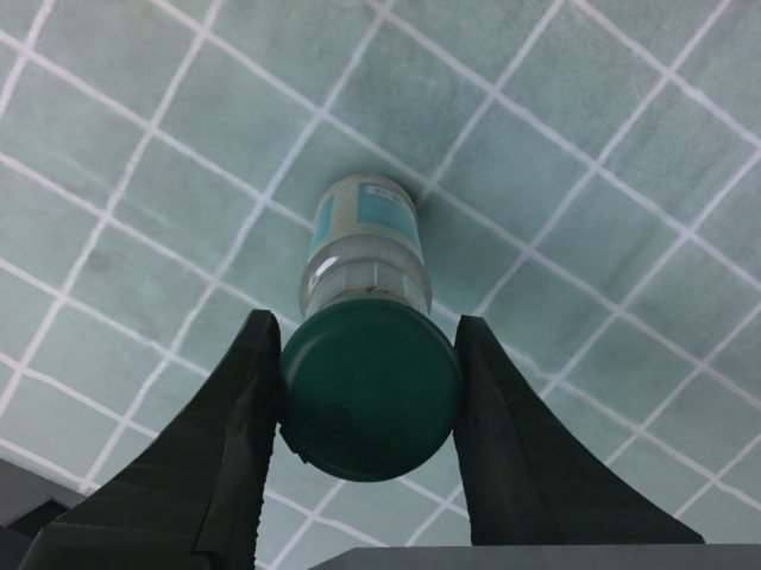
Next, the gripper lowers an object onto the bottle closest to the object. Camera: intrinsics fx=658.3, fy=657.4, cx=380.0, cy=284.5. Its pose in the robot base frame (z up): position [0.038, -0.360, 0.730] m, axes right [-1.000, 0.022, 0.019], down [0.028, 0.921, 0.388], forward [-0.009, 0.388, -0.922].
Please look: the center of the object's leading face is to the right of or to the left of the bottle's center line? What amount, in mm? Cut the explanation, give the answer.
left, 0.2 mm
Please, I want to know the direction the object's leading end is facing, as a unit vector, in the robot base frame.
[0.01, 0.25, -0.97]
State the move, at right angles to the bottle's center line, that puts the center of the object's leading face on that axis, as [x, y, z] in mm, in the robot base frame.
[-0.2, 0.0, 0.0]
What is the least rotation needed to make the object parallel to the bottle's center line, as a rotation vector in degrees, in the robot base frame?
[-14, 1, 0]
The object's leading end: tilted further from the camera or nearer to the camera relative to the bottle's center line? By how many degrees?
further, 14°
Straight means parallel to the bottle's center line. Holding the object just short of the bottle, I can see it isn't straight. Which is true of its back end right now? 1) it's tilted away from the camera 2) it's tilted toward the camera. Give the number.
2
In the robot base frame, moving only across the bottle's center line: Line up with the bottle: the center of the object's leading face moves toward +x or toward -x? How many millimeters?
-x, 0.2 mm
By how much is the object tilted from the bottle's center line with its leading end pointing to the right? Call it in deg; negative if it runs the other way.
0
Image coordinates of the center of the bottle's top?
[366, 340]
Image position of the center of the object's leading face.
[365, 365]
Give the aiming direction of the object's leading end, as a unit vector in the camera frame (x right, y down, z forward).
[-0.02, -0.15, 0.99]
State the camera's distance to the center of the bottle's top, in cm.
15.9 cm
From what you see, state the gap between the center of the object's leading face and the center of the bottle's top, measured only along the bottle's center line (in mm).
11.8 mm
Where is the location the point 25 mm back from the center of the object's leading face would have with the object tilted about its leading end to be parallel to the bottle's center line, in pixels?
[365, 431]
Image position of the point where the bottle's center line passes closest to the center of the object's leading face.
[367, 365]
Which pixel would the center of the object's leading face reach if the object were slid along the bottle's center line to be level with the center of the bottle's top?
[366, 340]
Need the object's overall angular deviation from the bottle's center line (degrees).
14°
